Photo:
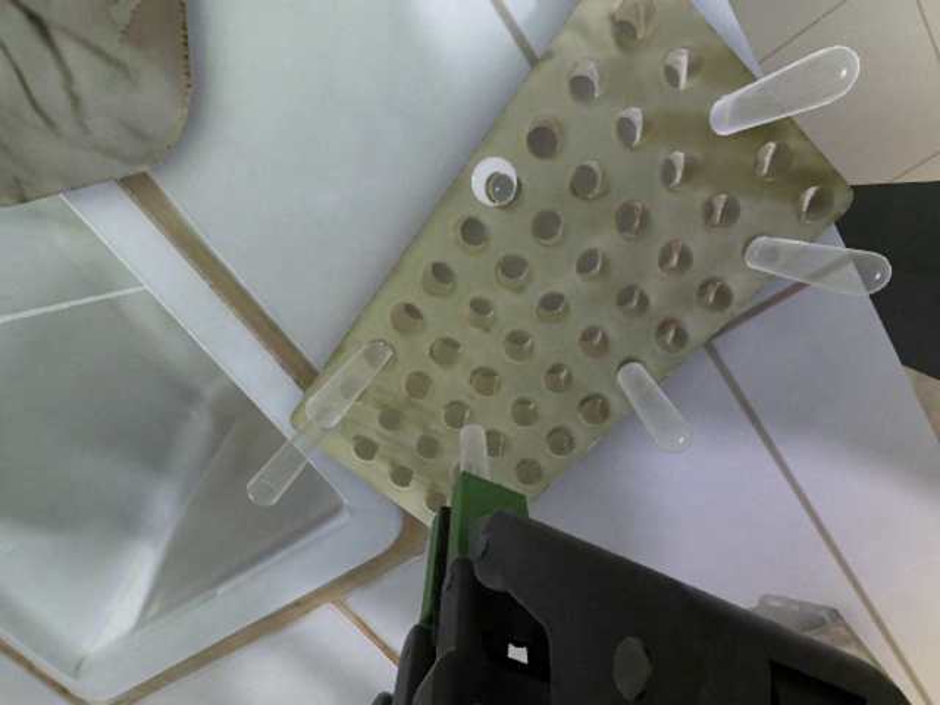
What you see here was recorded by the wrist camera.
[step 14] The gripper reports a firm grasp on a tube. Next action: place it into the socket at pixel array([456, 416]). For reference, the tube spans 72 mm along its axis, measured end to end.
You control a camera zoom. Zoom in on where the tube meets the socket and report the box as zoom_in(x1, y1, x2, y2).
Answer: zoom_in(410, 350, 560, 500)
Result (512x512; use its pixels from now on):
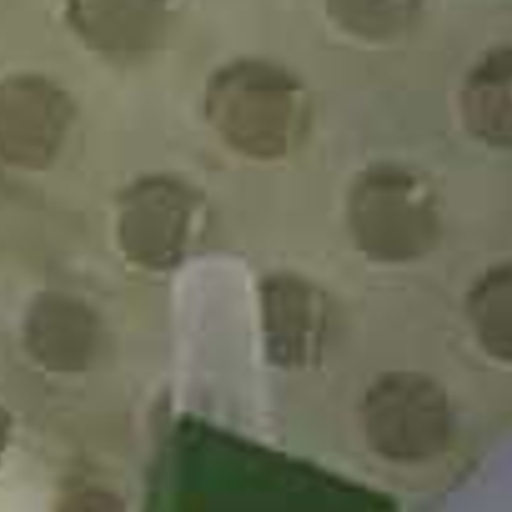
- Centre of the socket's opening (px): (160, 229)
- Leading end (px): (213, 291)
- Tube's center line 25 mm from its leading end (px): (221, 408)
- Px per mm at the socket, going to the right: 7.8
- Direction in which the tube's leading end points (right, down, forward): [-0.03, -0.35, 0.94]
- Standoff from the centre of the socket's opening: 1.3 mm
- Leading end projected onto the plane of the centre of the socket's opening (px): (214, 286)

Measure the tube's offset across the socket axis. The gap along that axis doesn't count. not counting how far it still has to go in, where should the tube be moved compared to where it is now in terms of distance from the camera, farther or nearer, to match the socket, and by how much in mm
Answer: nearer, 6.4 mm

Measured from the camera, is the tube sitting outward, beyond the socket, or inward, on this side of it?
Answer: Outward

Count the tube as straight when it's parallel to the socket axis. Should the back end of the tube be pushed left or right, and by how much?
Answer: Left, 7°
